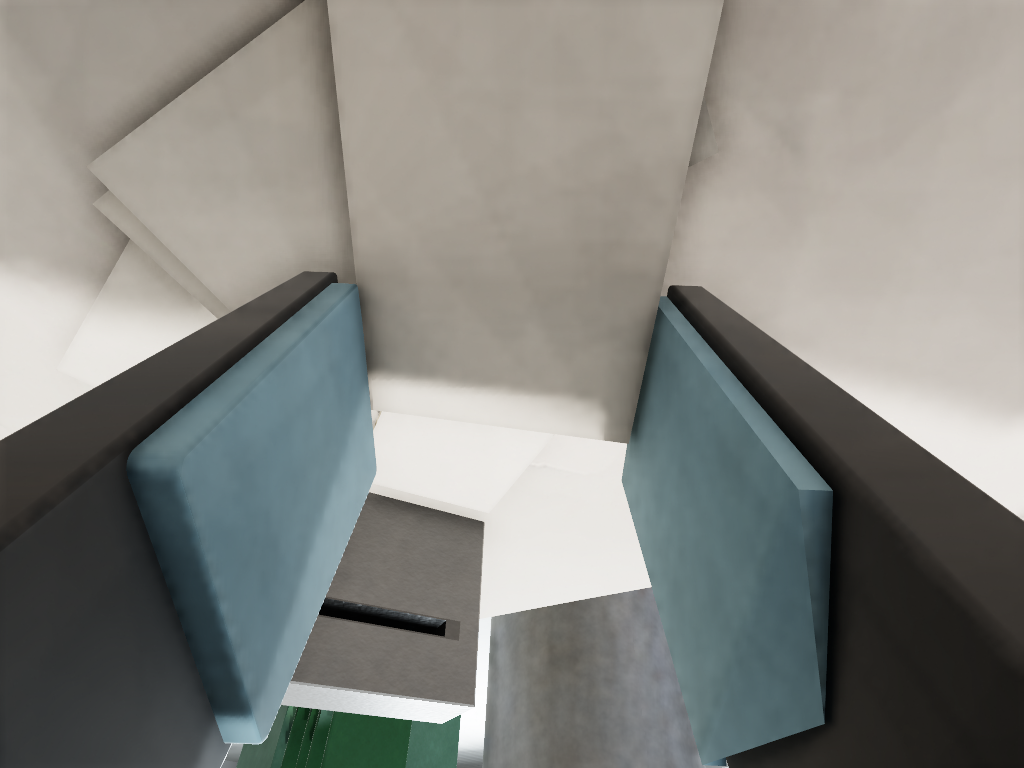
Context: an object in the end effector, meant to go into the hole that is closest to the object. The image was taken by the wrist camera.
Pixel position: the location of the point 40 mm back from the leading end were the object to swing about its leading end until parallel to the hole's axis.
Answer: (693, 167)

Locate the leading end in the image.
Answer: (497, 421)

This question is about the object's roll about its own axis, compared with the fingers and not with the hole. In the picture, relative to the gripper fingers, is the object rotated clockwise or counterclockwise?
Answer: It's rotated clockwise.

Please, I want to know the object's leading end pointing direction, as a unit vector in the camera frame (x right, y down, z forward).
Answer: [-0.06, 0.86, 0.51]

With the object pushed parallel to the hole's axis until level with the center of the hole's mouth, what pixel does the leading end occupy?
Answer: (361, 597)

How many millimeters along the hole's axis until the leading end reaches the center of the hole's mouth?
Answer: 71.3 mm

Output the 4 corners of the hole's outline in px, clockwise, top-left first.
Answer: (284, 590), (446, 620), (444, 636), (279, 607)

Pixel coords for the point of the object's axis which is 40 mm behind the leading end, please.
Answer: (513, 91)

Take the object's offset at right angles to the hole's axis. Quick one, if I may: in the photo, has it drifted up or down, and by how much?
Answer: Up, 3.5 mm

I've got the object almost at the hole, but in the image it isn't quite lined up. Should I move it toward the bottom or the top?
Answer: bottom

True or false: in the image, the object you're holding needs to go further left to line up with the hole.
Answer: False

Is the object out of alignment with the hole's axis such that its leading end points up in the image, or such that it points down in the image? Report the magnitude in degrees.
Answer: Down, 15.9 deg

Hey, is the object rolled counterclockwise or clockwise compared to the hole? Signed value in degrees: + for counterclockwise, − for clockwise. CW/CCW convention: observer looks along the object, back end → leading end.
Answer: -11.9

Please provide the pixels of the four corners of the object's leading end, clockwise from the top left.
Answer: (375, 400), (627, 433), (628, 443), (369, 409)

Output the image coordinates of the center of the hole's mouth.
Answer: (368, 614)
